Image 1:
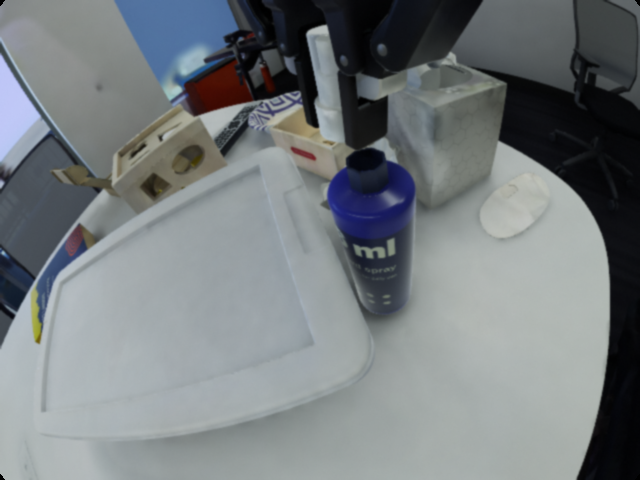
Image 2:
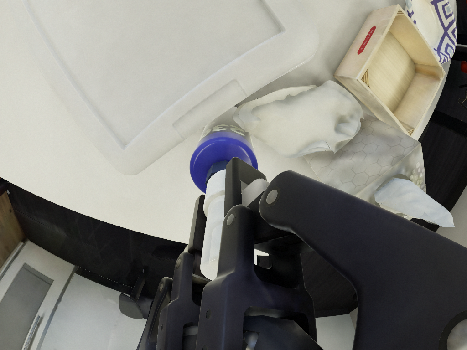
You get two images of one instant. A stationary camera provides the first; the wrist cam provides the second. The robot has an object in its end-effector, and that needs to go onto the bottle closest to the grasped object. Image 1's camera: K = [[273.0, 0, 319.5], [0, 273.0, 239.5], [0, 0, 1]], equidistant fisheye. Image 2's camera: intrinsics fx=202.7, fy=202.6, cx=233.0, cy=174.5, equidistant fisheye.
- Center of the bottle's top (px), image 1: (365, 159)
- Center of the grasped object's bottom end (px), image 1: (347, 127)
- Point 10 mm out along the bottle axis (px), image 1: (362, 143)
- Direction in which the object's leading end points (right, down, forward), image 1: [0.17, 0.55, 0.81]
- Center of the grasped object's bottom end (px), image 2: (231, 189)
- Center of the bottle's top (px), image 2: (222, 185)
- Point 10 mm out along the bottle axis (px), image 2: (221, 194)
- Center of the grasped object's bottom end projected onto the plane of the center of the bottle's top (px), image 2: (231, 175)
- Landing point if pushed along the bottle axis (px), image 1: (353, 152)

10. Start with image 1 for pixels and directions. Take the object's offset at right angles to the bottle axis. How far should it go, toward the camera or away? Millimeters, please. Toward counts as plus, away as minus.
+8.1 mm

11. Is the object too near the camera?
No

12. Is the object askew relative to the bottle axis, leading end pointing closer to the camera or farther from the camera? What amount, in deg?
2 degrees farther

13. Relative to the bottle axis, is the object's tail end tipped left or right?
Right

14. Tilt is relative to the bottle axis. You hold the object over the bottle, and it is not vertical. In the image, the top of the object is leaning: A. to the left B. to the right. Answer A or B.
B
